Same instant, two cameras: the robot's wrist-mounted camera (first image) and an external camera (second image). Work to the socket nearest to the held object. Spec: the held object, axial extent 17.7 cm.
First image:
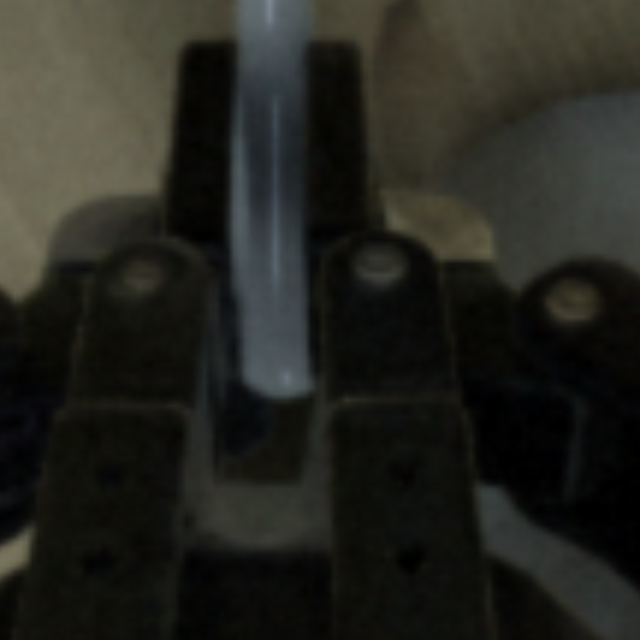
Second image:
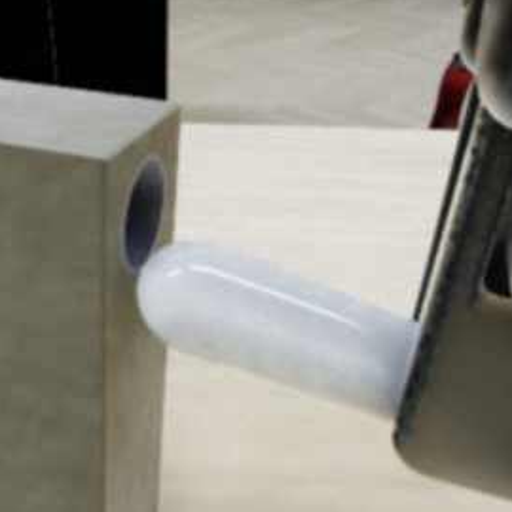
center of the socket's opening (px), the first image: [216, 421]
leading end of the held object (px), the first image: [282, 389]
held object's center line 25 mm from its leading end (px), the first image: [279, 230]
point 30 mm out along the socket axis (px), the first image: [186, 249]
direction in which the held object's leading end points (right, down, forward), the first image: [0.03, 0.89, 0.46]
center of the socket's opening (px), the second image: [145, 215]
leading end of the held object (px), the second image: [142, 274]
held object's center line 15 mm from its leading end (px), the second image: [265, 320]
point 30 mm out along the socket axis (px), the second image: [394, 259]
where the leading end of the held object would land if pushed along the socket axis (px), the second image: [119, 270]
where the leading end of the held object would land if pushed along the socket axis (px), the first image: [284, 404]
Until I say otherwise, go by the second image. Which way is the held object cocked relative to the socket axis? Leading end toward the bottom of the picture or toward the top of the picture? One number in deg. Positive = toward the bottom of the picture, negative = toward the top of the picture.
-9
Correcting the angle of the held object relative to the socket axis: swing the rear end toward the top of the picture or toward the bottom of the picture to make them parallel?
up
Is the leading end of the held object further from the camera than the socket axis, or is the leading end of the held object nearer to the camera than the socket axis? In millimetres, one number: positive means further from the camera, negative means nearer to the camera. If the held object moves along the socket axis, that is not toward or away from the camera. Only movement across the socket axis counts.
-6
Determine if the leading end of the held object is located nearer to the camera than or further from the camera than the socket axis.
nearer
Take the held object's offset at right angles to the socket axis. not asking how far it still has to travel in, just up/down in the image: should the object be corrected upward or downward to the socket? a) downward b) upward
b
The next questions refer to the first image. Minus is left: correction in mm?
-9 mm
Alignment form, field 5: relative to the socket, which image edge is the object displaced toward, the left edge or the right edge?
Right edge
